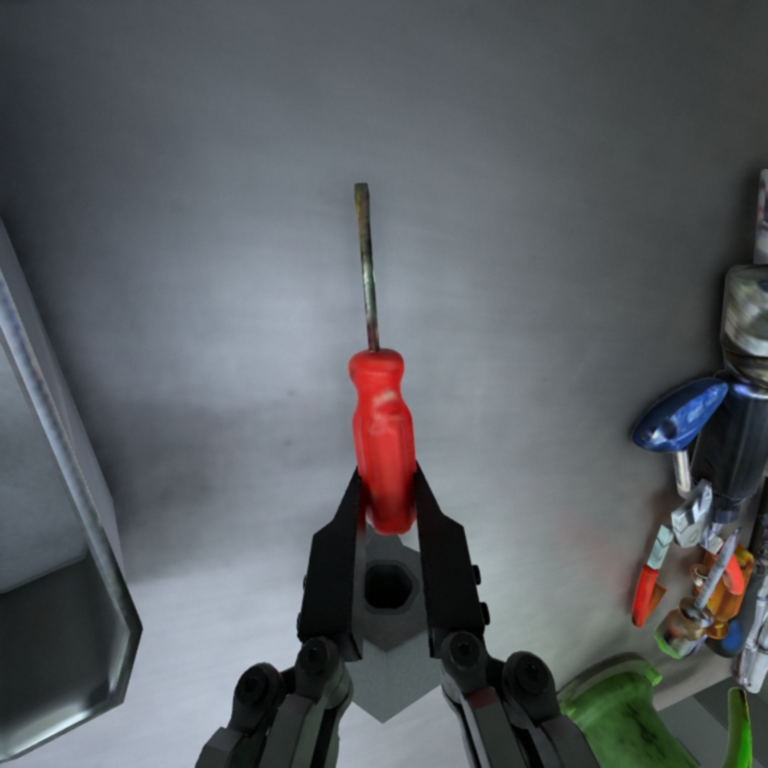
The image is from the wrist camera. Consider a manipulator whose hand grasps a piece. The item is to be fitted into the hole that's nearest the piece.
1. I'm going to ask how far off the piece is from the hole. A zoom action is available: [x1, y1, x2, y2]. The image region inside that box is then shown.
[190, 368, 590, 768]
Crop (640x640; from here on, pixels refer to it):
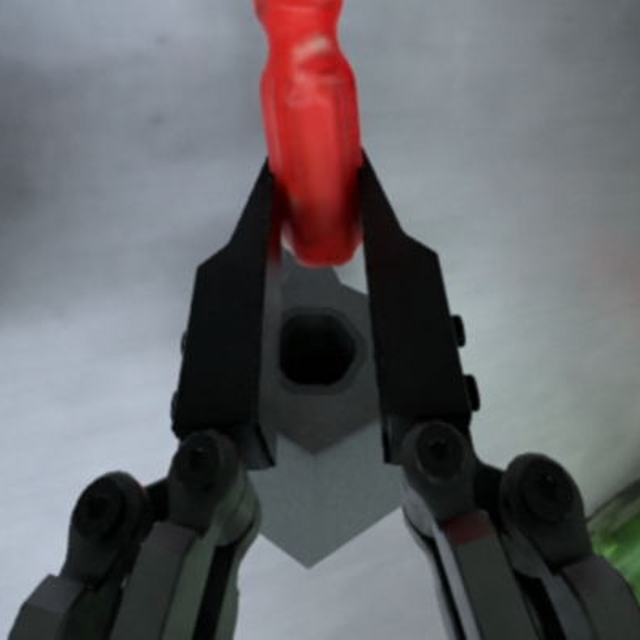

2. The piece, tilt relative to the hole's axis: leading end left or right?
Right

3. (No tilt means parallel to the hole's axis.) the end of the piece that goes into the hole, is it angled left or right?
right

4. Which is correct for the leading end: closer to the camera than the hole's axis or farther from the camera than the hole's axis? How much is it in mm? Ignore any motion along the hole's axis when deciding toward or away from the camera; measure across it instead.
1 mm farther

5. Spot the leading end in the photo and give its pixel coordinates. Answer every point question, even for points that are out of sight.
(325, 248)

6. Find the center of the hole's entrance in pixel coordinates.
(313, 347)

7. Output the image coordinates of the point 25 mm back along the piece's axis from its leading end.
(315, 158)

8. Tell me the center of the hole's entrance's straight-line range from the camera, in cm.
16.9 cm

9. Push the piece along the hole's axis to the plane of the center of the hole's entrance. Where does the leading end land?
(320, 345)

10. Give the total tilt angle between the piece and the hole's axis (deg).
7
